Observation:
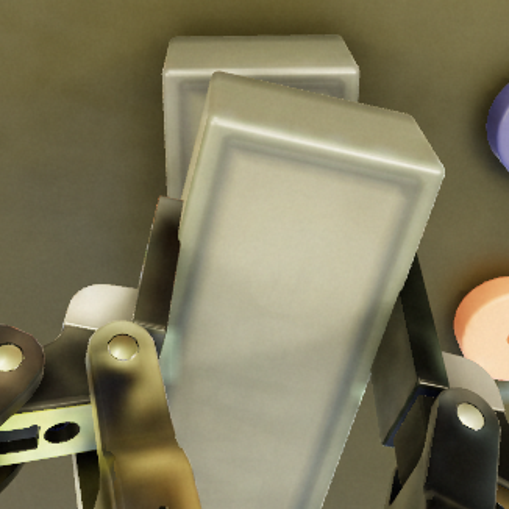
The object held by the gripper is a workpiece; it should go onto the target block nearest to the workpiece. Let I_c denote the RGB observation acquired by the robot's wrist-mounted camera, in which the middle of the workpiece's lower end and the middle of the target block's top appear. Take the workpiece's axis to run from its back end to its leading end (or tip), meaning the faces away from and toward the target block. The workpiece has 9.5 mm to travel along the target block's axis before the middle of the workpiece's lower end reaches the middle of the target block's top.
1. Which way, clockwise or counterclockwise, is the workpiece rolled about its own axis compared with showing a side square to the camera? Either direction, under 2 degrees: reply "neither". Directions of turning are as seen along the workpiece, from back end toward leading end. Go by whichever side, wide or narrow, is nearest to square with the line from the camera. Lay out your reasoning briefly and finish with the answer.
Across its leading end, its midline runs from [159, 284] to [341, 322]
Square to the camera, that would run from [158, 306] to [345, 300]
So it's rolled about 16° clockwise
=> Clockwise

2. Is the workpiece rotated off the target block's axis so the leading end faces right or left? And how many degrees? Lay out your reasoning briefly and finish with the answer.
Leading end at [251, 303]
30 mm back along its center line: [254, 386]
If it were straight, that would be at [257, 388]
The difference has a component of 2.5 px left
At about 4.37 px/mm, that's 2.5 / 4.37 = 0.6 mm
Its back end leans asin(0.6 / 30) = 1° that way, so its leading end points right
=> Right, 1 degree

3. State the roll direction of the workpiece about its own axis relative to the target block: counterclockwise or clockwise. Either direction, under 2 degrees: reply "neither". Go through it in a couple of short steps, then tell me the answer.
Across its leading end, its midline runs from [159, 284] to [341, 322]
Matched to the target block, that would run from [157, 304] to [345, 303]
So it's rolled about 14° clockwise
=> Clockwise

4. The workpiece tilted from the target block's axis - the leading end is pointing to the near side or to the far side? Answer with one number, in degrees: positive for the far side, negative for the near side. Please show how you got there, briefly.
If it were straight, the workpiece would be seen about 38° from end-on
It's seen about 37° from end-on
Its back end leans 38 - 37 = 1° to the near side, so its leading end points to the far side
=> 1

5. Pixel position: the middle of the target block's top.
[260, 279]

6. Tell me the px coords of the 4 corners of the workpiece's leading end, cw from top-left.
[213, 67], [413, 113], [282, 494], [115, 463]

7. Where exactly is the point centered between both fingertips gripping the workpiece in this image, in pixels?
[278, 244]

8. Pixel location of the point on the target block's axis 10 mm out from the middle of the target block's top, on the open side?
[262, 302]

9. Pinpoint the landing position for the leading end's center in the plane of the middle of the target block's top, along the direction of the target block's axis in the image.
[250, 282]

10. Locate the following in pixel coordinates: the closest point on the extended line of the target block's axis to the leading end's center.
[262, 301]
